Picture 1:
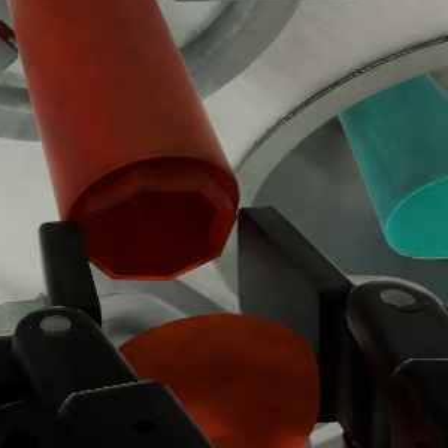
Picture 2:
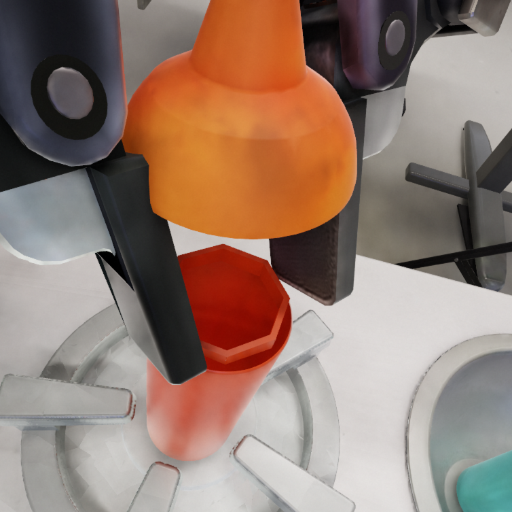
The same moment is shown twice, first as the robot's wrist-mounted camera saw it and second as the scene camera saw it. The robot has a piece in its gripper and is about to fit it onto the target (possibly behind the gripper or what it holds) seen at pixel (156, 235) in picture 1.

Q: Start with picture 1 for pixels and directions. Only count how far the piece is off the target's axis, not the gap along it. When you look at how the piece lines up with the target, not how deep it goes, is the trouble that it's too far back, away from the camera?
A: No
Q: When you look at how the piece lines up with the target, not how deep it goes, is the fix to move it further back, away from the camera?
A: Yes
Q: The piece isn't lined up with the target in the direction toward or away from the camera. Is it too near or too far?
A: Too near
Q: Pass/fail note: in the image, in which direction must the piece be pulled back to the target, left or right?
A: Left
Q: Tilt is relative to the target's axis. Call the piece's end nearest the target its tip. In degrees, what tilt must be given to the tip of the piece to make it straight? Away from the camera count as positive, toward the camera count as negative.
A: -6.5°
